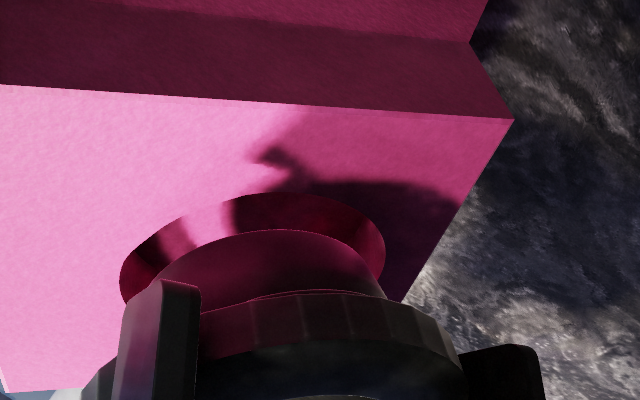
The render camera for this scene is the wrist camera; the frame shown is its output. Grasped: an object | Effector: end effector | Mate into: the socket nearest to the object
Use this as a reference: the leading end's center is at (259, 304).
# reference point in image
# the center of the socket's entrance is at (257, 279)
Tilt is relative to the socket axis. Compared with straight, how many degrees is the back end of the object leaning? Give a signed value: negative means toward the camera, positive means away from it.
-2.8°
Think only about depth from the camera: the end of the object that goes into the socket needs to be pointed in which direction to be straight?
Toward the camera
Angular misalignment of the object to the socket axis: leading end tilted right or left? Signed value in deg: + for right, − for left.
-1.0
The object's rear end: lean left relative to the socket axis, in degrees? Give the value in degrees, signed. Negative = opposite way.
-1.0
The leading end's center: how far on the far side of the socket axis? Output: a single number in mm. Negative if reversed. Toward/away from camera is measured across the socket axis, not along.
3.1
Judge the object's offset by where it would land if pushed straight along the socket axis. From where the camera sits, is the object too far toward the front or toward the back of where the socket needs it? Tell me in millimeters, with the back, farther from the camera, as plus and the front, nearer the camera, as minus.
+3.1 mm
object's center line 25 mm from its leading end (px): (272, 387)
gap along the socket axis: 6.1 mm
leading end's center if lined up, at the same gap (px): (260, 298)
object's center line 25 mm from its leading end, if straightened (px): (271, 389)
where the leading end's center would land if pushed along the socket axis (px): (257, 285)
